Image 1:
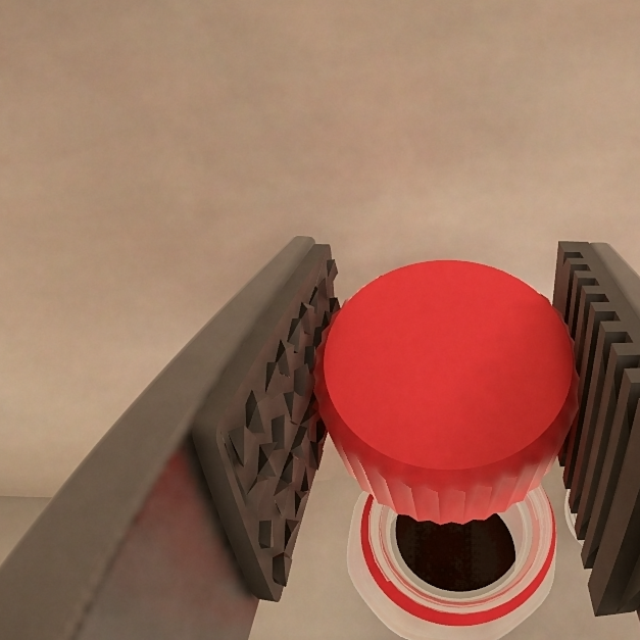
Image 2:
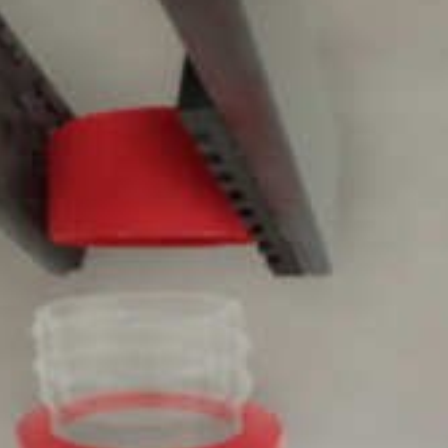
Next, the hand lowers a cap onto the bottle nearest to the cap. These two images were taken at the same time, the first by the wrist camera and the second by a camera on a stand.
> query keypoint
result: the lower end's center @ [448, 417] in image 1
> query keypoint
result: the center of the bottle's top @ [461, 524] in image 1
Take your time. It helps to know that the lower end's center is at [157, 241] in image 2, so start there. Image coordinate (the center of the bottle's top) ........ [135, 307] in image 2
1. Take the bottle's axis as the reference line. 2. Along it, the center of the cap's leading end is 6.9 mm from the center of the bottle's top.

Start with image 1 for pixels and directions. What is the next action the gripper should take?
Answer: Tilt the cap's top 9° down in the image, pivoting on its lower end. Shift the cap 2.3 mm right and 13.8 mm down in the image. Then guide it straight on.
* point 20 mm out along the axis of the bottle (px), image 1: [468, 507]
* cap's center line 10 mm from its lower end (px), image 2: [155, 171]
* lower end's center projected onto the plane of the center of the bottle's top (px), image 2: [161, 290]
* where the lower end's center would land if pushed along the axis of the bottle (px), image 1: [447, 431]
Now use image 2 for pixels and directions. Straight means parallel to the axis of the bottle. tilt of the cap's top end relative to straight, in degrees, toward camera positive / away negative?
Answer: -9°
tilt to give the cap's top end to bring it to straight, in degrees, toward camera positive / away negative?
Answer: +9°
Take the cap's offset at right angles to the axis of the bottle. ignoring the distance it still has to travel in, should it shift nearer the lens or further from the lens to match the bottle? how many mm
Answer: nearer the lens, 13.5 mm
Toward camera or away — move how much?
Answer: 13.5 mm toward the camera.
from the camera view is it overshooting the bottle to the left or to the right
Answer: to the right
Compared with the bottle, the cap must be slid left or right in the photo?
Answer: Left
